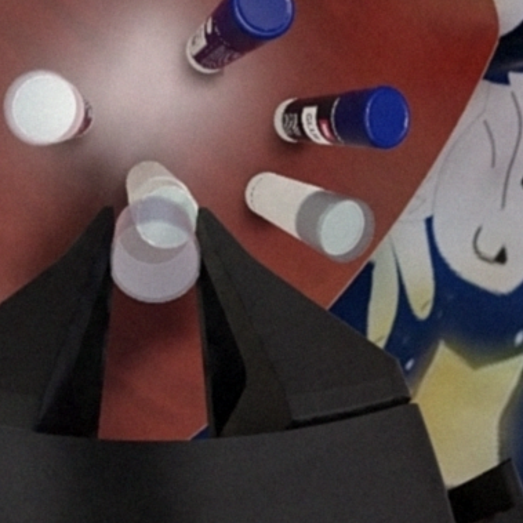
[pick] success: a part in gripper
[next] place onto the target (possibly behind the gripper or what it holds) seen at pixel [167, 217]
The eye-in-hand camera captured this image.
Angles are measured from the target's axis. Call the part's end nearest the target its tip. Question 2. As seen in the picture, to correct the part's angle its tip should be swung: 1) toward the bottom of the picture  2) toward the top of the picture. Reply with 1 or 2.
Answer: 1
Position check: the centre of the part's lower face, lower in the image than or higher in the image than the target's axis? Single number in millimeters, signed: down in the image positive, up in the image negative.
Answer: 2.9
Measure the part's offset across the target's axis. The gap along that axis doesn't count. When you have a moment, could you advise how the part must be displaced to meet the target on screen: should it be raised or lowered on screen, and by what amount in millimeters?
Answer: Raised, 2.9 mm
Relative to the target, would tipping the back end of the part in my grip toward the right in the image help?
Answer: Yes
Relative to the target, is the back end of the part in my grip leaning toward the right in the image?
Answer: No
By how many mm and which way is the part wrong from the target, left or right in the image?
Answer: 5.4 mm left
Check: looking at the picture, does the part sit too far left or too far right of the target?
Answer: Too far left
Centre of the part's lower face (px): [154, 232]
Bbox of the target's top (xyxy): [135, 186, 199, 248]
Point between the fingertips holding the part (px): [155, 222]
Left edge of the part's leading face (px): [115, 231]
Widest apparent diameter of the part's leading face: 77 px
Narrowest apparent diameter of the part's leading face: 71 px
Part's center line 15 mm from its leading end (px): [154, 250]
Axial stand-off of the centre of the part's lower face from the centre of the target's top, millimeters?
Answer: Can't tell exactly from nearly end-on: roughly 0 to 15 mm. A look from the side would settle it.
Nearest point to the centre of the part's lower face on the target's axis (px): [170, 223]
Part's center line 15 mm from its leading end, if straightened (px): [158, 245]
